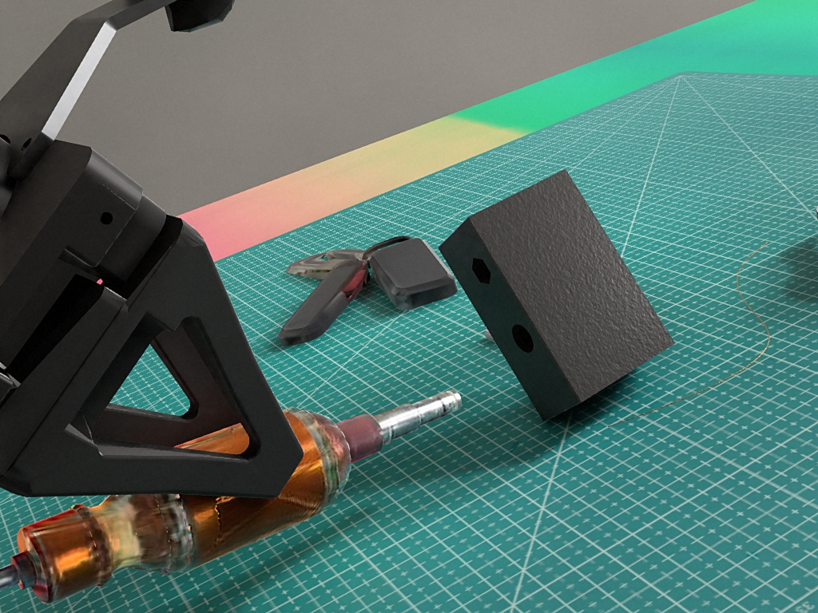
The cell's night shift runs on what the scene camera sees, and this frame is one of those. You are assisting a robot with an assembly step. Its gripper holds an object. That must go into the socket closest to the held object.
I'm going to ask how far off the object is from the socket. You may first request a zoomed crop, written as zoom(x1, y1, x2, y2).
zoom(310, 270, 570, 530)
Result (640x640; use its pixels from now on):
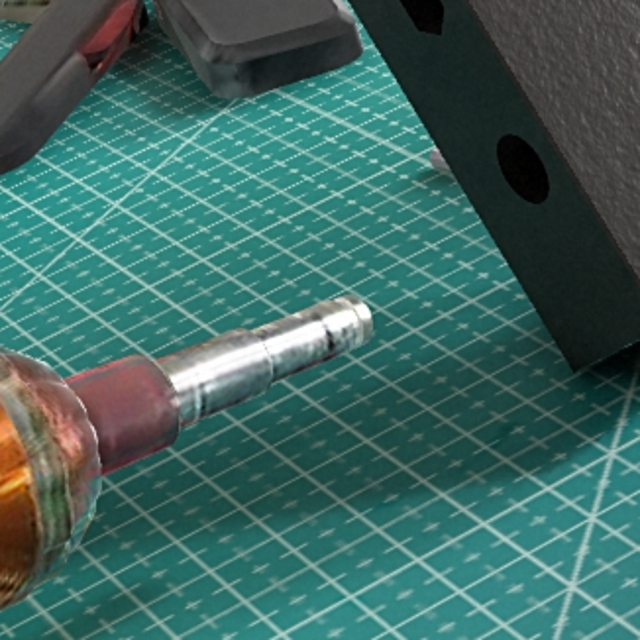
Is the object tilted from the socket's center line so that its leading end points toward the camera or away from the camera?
away
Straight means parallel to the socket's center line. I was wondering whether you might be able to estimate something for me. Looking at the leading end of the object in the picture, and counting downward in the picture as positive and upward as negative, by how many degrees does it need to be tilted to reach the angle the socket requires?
-7°
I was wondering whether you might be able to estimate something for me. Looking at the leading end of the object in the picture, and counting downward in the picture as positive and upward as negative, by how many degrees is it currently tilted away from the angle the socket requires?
+7°
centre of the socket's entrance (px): (522, 169)
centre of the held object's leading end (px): (359, 318)
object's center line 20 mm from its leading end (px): (234, 367)
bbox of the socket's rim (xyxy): [496, 134, 548, 203]
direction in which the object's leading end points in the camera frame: [0.79, -0.26, 0.56]
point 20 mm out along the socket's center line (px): (405, 236)
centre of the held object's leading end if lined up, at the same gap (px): (340, 274)
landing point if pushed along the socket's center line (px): (541, 211)
